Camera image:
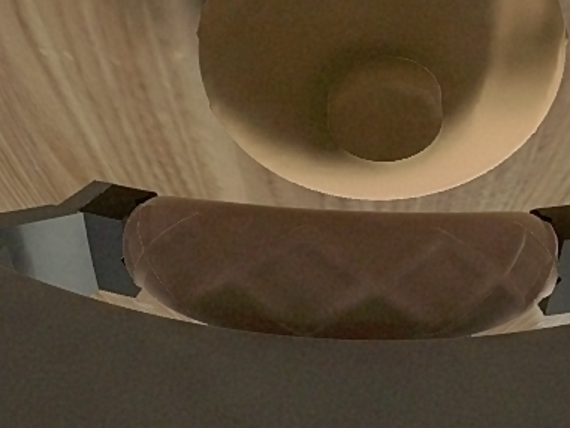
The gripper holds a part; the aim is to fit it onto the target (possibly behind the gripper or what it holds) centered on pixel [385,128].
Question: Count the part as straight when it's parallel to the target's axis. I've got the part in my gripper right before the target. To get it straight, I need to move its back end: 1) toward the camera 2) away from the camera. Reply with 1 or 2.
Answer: 1

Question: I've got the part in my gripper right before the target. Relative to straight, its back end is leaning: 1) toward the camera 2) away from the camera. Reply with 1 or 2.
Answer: 2

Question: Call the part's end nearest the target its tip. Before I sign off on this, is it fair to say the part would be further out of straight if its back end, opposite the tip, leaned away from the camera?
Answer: Yes

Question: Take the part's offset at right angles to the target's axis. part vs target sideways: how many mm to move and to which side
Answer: 8.4 mm, right

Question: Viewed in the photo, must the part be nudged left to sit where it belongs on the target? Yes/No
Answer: No

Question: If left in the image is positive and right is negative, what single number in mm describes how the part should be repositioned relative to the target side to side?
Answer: -8.4 mm
